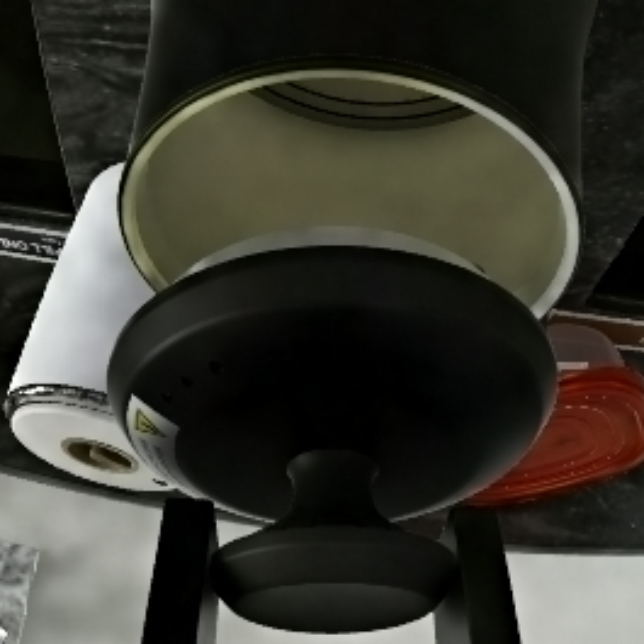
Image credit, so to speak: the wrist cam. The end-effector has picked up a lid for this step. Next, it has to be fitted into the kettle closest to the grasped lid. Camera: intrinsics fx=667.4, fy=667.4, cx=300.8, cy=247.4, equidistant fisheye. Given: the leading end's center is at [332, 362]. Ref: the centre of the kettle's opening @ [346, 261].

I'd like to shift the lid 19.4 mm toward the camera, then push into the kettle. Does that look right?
Not yet. Tilt the lid's tail end 5° left and 7° away from the camera, pivoting on its leading end. Then make that move, and push it straight in.
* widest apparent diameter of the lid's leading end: 366 px
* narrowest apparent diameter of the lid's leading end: 228 px
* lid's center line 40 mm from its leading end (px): [332, 566]
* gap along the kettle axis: 9.1 mm
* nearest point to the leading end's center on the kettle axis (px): [341, 304]
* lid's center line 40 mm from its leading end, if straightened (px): [306, 572]
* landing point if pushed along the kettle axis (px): [336, 322]
